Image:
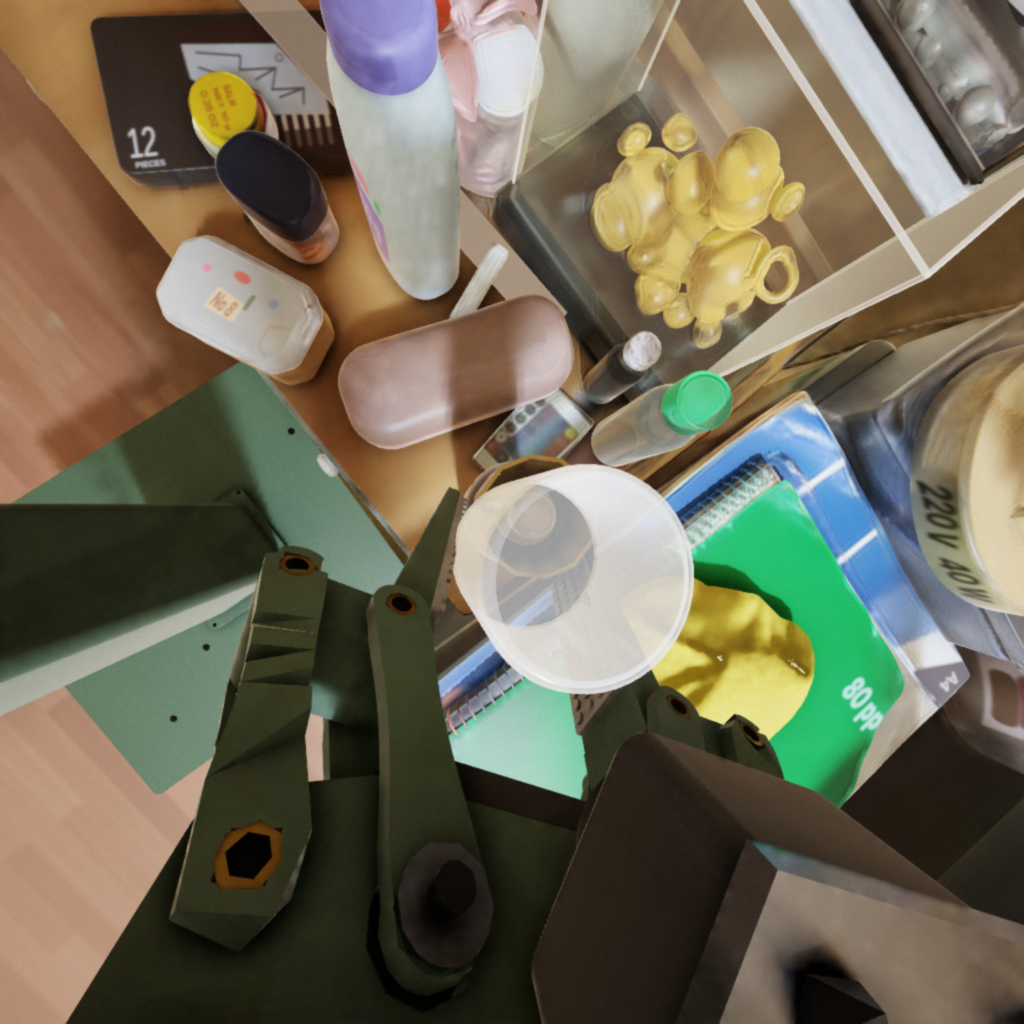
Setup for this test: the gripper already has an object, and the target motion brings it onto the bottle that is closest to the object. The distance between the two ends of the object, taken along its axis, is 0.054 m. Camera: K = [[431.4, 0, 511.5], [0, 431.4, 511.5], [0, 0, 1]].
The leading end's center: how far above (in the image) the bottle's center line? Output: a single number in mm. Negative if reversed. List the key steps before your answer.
Leading end at (526, 554), bottle at (538, 516)
Gap along the axis ≈ 4.5 mm
Pushed straight on, it lands at (524, 553)
Its miss has a component of 36.3 px down in the image
Scale that way ≈ 3.06 px/mm
Offset = 36.3 / 3.06 = 11.9 mm
Answer: -11.9
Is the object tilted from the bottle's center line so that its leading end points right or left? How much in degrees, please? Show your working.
Leading end at (526, 554)
50 mm back along its center line: (587, 577)
If it were straight, that would be at (567, 584)
The difference has a component of 20.6 px right
At about 4.82 px/mm, that's 20.6 / 4.82 = 4.3 mm
Its tail end leans asin(4.3 / 50) = 5° that way, so its leading end points left
Answer: Left, 5 degrees
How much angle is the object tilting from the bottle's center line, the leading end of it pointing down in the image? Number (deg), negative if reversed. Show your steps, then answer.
Leading end at (526, 554)
50 mm back along its center line: (587, 577)
If it were straight, that would be at (567, 584)
The difference has a component of 5.6 px up in the image
At about 4.94 px/mm, that's 5.6 / 4.94 = 1.1 mm
Its tail end leans asin(1.1 / 50) = 1° that way, so its leading end points down in the image
Answer: 1
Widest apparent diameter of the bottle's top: 124 px
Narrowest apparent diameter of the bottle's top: 120 px
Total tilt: 5 degrees
